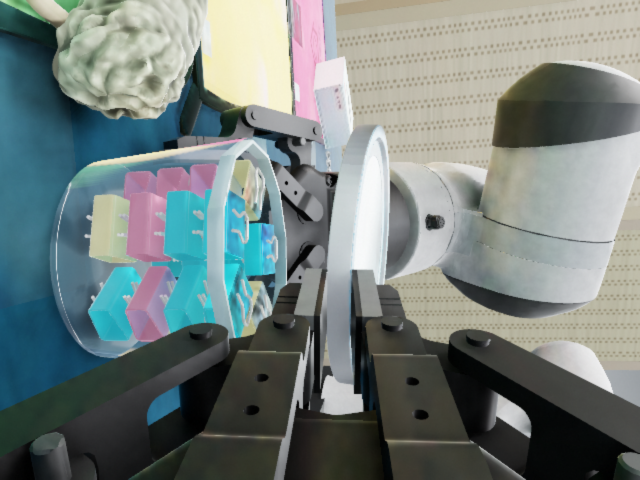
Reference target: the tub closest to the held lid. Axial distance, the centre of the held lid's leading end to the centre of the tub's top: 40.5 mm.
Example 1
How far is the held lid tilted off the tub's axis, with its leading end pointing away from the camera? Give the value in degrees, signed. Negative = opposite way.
4
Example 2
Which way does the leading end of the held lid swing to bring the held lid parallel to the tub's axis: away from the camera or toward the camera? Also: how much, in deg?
4° toward
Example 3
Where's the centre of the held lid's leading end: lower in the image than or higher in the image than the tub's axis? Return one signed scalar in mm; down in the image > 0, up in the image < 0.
1
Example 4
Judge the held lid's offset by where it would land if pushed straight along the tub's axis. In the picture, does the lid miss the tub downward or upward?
It misses downward in the picture.
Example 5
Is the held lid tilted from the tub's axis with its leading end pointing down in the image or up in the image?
up
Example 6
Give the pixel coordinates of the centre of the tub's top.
[262, 254]
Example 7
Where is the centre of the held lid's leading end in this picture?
[354, 253]
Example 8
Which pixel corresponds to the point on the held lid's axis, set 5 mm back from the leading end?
[366, 254]
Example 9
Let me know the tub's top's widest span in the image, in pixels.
229
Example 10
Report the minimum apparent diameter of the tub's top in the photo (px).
65
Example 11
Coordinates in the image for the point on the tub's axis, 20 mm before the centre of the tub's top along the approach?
[307, 252]
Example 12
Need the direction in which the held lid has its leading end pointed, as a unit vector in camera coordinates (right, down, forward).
[-0.97, -0.07, 0.23]
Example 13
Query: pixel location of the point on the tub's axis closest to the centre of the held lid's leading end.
[355, 251]
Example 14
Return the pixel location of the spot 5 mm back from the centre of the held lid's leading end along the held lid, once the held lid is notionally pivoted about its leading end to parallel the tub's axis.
[366, 252]
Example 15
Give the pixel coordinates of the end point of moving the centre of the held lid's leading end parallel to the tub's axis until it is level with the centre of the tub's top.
[261, 255]
